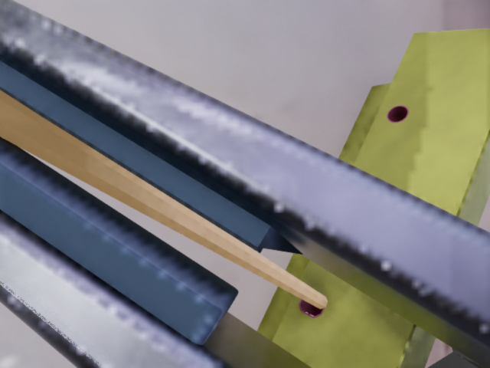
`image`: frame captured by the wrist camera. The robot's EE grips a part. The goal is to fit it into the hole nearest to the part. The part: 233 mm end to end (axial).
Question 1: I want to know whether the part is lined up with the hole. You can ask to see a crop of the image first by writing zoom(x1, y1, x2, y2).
zoom(270, 250, 380, 360)
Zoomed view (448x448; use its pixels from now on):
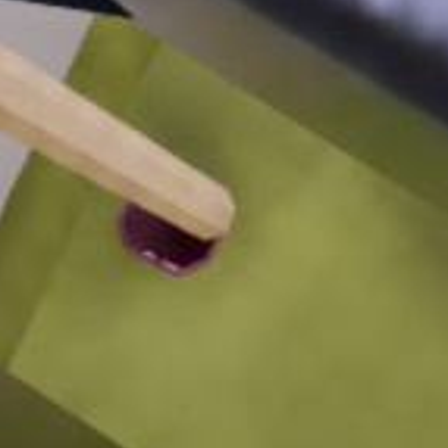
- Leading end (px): (203,209)
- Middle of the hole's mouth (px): (172,220)
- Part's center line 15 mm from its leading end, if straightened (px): (118,164)
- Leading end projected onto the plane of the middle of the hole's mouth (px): (215,215)
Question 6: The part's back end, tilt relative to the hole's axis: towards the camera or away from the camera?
Away
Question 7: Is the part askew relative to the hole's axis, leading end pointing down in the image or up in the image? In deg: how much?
1.3 degrees down
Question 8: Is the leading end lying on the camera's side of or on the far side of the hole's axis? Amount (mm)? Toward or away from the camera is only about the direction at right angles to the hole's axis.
3.3 mm to the camera's side
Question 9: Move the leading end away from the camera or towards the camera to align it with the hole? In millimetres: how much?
3.3 mm away
